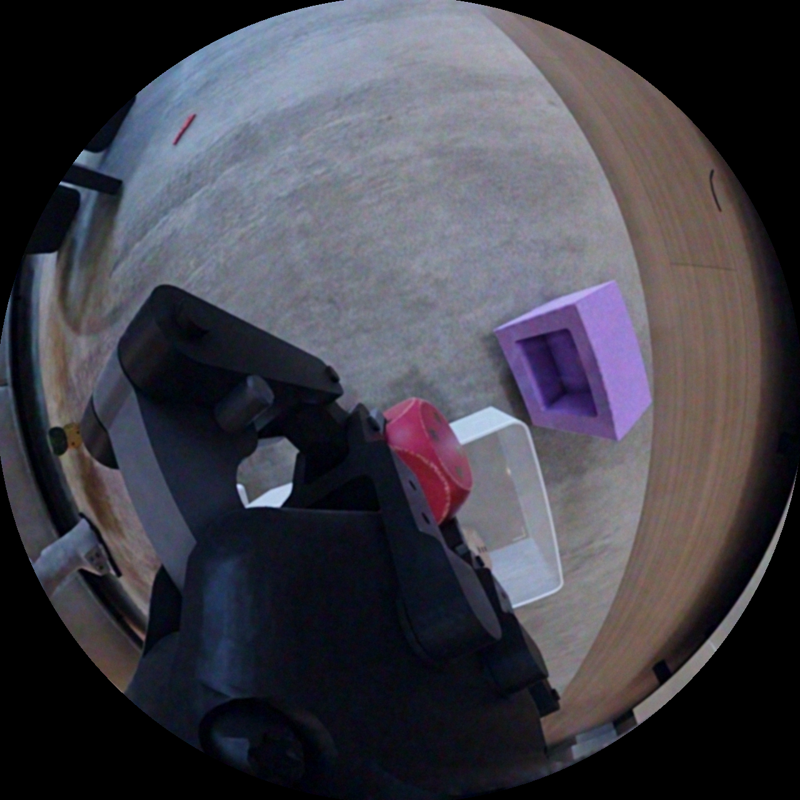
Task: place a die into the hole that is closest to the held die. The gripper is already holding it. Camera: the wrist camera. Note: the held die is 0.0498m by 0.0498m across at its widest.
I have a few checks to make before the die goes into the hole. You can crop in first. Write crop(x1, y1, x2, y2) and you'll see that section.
crop(390, 210, 800, 620)
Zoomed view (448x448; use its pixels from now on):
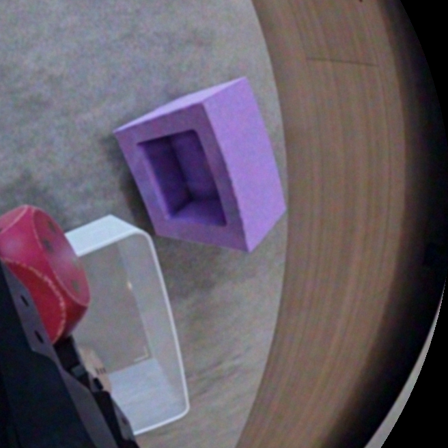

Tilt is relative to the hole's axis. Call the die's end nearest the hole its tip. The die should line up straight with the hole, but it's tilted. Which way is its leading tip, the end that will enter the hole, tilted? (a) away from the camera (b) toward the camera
b

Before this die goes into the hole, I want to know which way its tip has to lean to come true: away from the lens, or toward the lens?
Away from the lens

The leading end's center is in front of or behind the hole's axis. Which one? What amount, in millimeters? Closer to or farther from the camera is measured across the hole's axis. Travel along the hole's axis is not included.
In front, 16.6 mm

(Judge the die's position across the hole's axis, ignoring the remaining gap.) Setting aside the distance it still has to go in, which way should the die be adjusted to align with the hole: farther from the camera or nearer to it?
Farther

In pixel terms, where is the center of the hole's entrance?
(179, 181)

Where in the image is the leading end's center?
(64, 255)

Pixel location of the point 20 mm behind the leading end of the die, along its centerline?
(24, 277)

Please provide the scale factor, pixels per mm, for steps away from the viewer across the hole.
1.1

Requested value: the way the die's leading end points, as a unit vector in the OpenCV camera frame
[0.80, -0.51, -0.32]

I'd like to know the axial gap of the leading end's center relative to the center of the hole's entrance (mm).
82.7 mm
